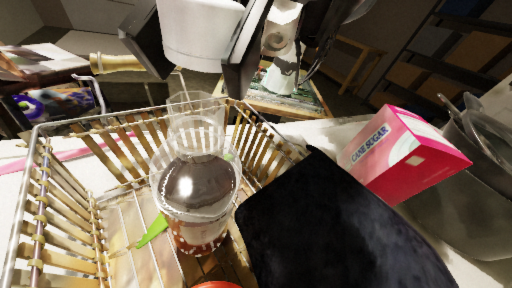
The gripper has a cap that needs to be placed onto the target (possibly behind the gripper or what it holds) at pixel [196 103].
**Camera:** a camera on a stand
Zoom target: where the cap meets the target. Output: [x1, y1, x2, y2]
[120, 10, 290, 180]
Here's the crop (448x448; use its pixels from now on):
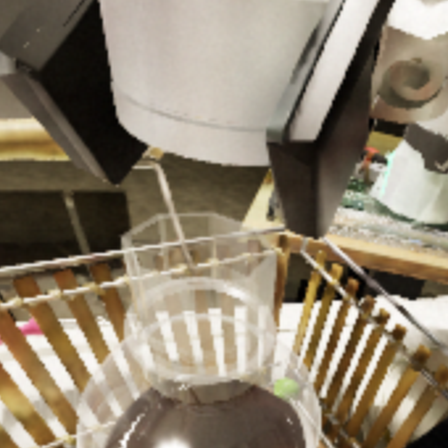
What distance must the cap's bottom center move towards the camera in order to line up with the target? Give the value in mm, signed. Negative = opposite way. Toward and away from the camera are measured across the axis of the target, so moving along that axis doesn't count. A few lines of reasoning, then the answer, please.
Bottom at [224, 124], target at [201, 245]
Gap along the axis ≈ 19.1 mm
Pushed straight on, it lands at [225, 232]
Its miss has a component of 15.2 px further from the camera
Scale that way ≈ 2.79 px/mm
Offset = 15.2 / 2.79 = 5.4 mm
So: 5.4
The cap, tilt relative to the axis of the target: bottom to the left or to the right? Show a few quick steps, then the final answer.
Bottom at [224, 124]
10 mm back along its center line: [221, 50]
If it were straight, that would be at [223, 50]
The difference has a component of 2.4 px to the left
At about 7.38 px/mm, that's 2.4 / 7.38 = 0.3 mm
Its tail end leans asin(0.3 / 10) = 2° that way, so its bottom points to the right
So: Right
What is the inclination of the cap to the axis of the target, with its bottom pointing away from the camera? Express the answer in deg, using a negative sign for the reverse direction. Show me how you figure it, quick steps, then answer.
Bottom at [224, 124]
10 mm back along its center line: [221, 50]
If it were straight, that would be at [223, 50]
The difference has a component of 0.1 px nearer to the camera
At about 1.51 px/mm, that's 0.1 / 1.51 = 0.1 mm
Its tail end leans asin(0.1 / 10) = 1° that way, so its bottom points further from the camera
So: 1
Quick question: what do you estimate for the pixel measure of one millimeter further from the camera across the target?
2.9
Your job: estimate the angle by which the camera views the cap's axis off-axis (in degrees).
72 degrees
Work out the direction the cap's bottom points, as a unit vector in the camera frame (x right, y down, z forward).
[-0.18, 0.70, 0.69]
